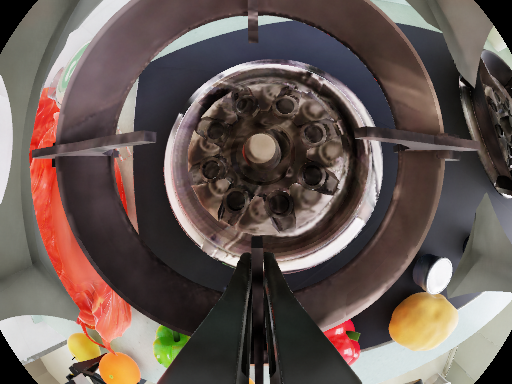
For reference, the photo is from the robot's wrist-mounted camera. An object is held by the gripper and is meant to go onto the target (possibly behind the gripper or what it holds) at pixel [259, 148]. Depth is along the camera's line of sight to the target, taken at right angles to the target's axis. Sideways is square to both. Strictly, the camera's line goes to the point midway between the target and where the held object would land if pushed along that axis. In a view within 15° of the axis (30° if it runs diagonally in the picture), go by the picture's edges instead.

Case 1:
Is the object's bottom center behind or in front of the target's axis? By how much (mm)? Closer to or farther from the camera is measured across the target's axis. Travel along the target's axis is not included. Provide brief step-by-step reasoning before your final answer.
Bottom at [255, 144], target at [259, 148]
Gap along the axis ≈ 39.4 mm
Pushed straight on, it lands at [263, 158]
Its miss has a component of 10.8 px toward the viewer
Scale that way ≈ 1.15 px/mm
Offset = 10.8 / 1.15 = 9.4 mm
Final answer: in front, 9.4 mm

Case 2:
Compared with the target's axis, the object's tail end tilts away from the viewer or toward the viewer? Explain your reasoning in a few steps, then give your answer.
If it were straight, the object would be seen about 20° from end-on
It's seen about 8° from end-on
Its tail end leans 20 - 8 = 12° toward the viewer, so its bottom points away from the viewer
Final answer: toward

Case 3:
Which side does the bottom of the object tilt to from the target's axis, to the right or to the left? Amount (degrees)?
left, 4°

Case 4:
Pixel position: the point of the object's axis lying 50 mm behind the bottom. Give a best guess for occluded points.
[254, 125]

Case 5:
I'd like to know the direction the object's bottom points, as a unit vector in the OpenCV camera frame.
[0.00, -0.09, 1.00]

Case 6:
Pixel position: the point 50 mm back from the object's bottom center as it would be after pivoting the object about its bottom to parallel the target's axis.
[235, 108]
